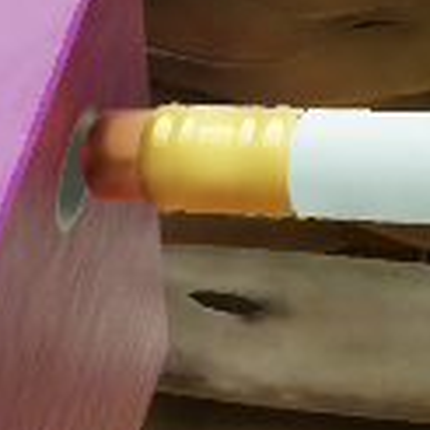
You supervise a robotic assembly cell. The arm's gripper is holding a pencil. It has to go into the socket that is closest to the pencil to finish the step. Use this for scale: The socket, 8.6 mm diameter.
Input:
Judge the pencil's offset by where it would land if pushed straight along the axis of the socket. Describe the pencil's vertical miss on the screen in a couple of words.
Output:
Too far up

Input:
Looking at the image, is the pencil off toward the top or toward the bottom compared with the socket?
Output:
It's off toward the top of the image.

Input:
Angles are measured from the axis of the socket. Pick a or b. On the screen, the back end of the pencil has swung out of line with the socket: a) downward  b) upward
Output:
b

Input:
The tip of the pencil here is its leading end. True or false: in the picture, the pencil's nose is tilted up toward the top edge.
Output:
False

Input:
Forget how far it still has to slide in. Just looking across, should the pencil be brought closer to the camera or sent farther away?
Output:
farther away

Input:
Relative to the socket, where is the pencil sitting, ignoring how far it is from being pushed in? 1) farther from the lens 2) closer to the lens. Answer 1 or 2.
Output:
2

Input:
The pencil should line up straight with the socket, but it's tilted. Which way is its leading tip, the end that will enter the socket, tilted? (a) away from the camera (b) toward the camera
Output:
a

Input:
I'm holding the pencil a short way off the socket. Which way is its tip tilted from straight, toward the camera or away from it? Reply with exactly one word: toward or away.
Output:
away
